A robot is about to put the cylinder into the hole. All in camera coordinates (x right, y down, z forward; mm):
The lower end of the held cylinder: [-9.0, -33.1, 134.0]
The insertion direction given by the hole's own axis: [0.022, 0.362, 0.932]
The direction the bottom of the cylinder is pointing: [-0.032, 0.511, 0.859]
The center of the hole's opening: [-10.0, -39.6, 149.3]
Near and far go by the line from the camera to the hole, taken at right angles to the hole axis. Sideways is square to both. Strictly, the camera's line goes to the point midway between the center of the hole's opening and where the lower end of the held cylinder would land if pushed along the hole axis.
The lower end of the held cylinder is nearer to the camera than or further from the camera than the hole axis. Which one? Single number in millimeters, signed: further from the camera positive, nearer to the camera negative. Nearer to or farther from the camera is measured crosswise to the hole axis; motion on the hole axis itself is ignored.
-11.7

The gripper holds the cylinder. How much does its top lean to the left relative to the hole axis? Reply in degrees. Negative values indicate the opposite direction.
-4

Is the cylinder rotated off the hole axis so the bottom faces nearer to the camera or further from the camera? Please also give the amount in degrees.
9° nearer
